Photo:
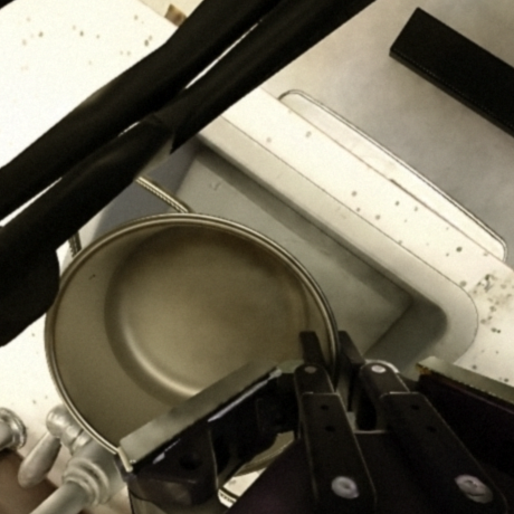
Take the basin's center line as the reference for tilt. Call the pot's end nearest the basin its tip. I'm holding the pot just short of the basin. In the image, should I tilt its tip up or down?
Down
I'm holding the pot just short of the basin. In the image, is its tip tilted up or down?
Up
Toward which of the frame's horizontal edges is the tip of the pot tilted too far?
Toward the top edge
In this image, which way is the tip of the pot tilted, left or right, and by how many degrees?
Left, 14.4 degrees
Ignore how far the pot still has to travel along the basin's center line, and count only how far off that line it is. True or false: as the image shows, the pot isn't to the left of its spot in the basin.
False
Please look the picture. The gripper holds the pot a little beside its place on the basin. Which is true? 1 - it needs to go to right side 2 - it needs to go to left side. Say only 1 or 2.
1
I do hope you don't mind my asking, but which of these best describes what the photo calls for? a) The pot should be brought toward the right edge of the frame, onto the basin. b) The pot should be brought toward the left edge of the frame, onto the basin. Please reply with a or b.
a
